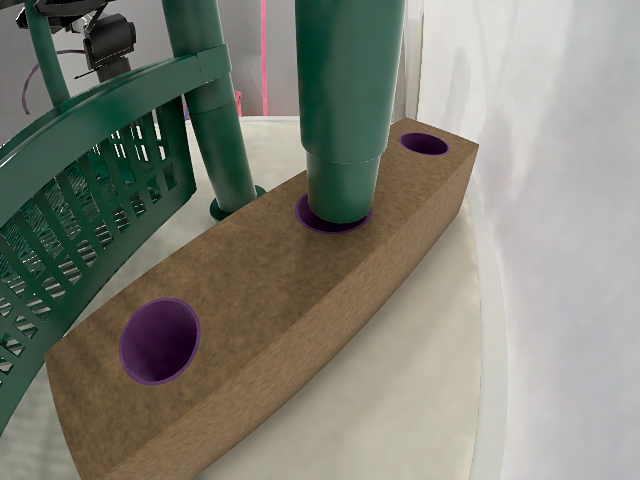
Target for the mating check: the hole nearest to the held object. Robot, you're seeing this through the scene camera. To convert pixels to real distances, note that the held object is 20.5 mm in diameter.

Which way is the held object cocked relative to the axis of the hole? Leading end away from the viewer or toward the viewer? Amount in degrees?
5° away

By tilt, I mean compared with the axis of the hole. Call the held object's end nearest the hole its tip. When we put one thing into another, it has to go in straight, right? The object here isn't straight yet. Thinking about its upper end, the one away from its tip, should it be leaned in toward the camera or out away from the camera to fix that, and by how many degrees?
Out away from the camera, 5 degrees.

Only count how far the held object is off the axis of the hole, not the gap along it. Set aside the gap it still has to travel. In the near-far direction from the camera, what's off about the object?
It's too near the camera.

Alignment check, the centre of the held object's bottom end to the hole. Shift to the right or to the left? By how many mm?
2 mm left

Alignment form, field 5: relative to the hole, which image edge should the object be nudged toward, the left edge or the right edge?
Left edge

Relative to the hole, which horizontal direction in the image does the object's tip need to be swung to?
Right

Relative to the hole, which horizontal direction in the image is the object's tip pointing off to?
Left
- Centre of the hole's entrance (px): (333, 206)
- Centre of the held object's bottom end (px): (340, 200)
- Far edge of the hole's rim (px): (333, 186)
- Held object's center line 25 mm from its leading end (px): (344, 121)
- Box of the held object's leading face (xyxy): [308, 180, 371, 223]
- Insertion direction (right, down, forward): [0.05, 0.70, 0.72]
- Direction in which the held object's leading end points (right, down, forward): [0.00, 0.63, 0.78]
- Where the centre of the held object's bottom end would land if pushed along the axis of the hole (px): (340, 209)
